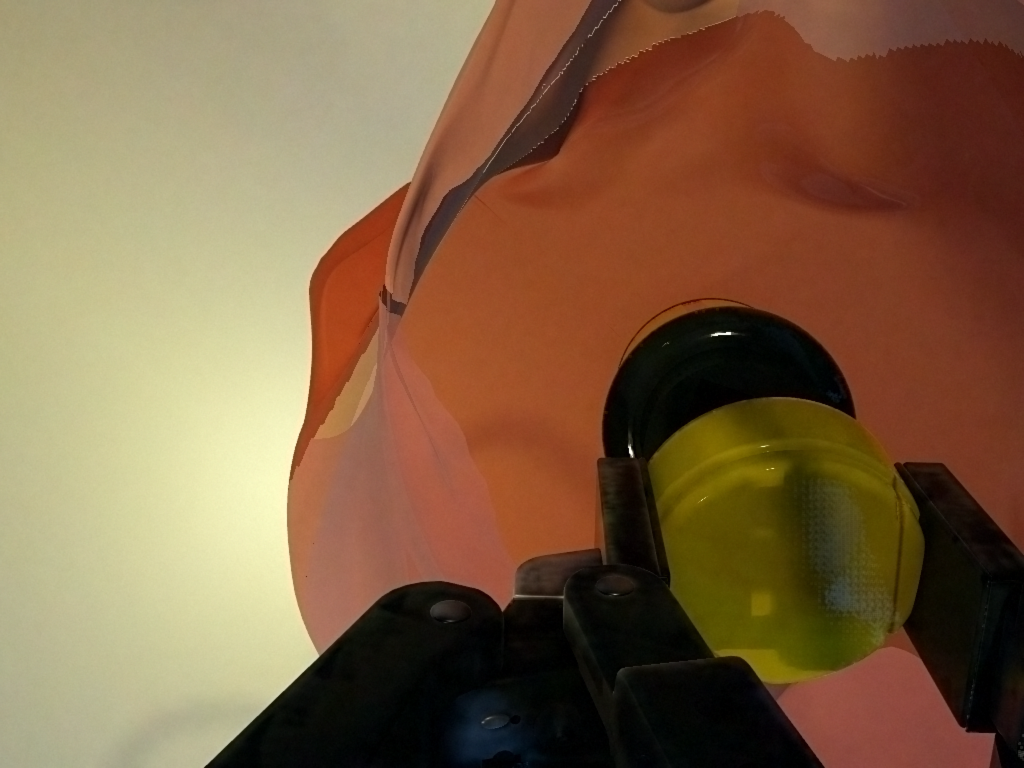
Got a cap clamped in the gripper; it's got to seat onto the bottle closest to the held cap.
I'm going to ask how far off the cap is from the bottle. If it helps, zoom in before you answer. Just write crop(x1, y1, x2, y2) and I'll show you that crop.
crop(450, 268, 950, 768)
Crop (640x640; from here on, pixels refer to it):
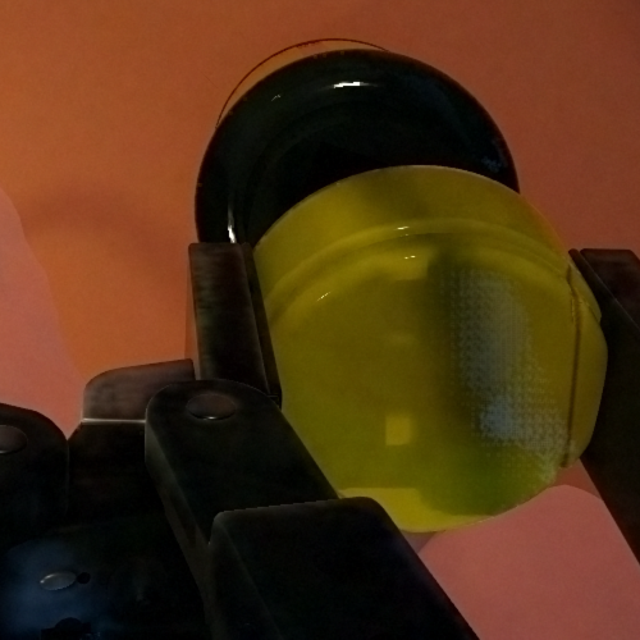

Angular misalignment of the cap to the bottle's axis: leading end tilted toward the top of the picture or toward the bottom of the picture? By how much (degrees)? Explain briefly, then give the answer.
Leading end at x=401, y=311
10 mm back along its center line: x=417, y=363
If it were straight, that would be at x=409, y=330
The difference has a component of 34.7 px toward the bottom of the picture
At about 8.8 px/mm, that's 34.7 / 8.8 = 3.9 mm
Its tail end leans asin(3.9 / 10) = 23° that way, so its leading end points toward the top of the picture
Answer: 23° up

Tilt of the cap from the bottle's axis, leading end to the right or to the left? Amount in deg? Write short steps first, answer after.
Leading end at x=401, y=311
10 mm back along its center line: x=417, y=363
If it were straight, that would be at x=409, y=330
The difference has a component of 9.1 px to the right
At about 9.17 px/mm, that's 9.1 / 9.17 = 1.0 mm
Its tail end leans asin(1.0 / 10) = 6° that way, so its leading end points to the left
Answer: 6° left

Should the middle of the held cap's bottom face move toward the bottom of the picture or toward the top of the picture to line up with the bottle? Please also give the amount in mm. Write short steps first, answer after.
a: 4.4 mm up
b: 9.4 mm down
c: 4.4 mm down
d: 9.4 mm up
Leading end at x=401, y=311, bottle at x=368, y=239
Gap along the axis ≈ 25.3 mm
Pushed straight on, it lands at x=383, y=271
Its miss has a component of 32.2 px toward the bottom of the picture
Scale that way ≈ 7.28 px/mm
Offset = 32.2 / 7.28 = 4.4 mm
Answer: a

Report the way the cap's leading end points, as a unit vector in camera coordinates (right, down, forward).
[0.02, -0.48, 0.88]

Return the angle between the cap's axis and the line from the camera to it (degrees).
37
